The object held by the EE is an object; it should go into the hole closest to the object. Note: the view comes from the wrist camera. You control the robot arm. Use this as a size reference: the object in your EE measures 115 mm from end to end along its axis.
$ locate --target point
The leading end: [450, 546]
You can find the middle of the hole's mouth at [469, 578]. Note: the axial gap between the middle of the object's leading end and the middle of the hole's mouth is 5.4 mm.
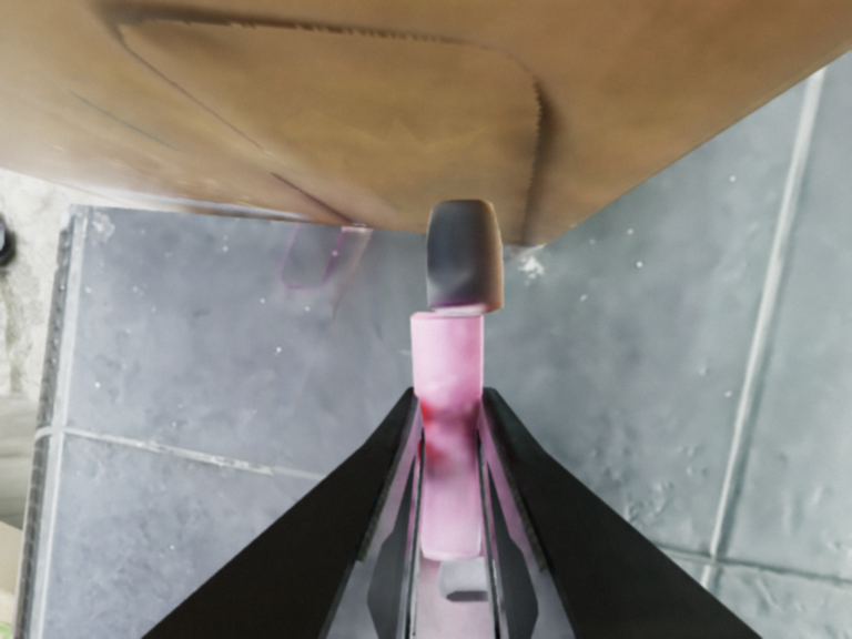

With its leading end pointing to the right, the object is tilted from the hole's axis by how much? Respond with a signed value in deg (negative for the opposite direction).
-5

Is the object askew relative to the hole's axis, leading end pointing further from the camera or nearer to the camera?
nearer

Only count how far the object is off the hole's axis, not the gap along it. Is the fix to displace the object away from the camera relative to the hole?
No

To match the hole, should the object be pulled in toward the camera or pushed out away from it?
Pulled in

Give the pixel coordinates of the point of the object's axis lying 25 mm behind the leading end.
[449, 489]

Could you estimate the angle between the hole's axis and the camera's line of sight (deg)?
21°

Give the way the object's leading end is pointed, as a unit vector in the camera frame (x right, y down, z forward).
[0.04, 0.96, 0.29]

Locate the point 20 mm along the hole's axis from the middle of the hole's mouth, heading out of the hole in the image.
[466, 548]

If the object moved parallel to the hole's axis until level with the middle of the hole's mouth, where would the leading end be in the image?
[451, 554]
